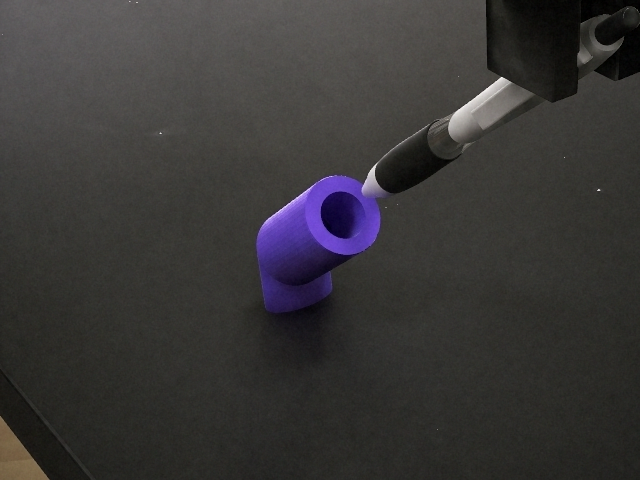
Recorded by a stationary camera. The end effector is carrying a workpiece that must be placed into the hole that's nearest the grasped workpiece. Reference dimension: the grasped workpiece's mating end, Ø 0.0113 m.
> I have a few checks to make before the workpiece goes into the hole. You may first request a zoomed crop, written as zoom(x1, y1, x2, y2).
zoom(260, 110, 440, 290)
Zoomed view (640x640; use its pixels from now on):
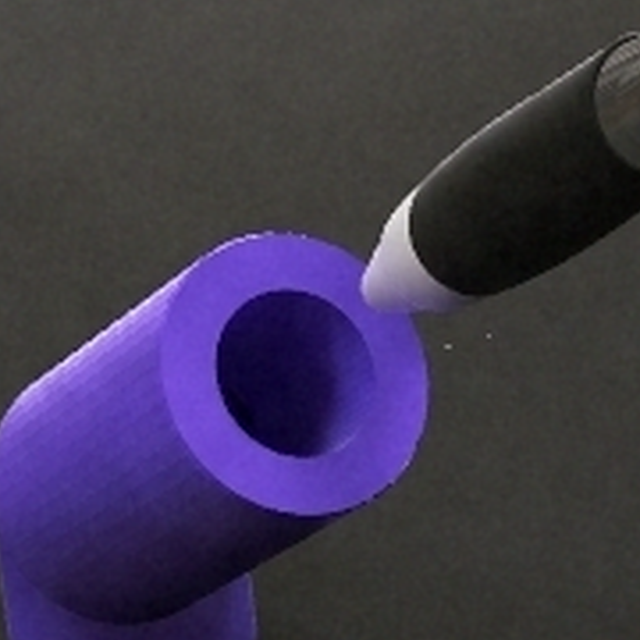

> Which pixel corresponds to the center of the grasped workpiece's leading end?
[382, 289]

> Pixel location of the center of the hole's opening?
[295, 373]

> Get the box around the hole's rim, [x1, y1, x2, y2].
[215, 289, 375, 457]

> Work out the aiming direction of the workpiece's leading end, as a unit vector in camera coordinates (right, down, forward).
[-0.33, 0.21, 0.92]

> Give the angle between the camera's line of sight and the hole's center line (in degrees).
28 degrees

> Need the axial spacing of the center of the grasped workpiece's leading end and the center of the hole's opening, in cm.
0.4 cm

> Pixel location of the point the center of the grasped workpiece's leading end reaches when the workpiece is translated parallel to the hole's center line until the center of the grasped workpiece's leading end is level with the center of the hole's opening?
[365, 301]

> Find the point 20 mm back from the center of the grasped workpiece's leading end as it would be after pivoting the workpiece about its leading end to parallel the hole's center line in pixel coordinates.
[489, 217]

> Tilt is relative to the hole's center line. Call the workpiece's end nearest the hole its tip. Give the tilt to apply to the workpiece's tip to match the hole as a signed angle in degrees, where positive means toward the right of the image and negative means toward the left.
-3°

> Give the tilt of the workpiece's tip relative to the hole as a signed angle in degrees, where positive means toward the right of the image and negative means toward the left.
+3°

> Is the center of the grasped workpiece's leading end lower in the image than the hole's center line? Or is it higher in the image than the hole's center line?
higher

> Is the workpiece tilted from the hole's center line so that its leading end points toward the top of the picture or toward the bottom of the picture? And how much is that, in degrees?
up, 2 degrees
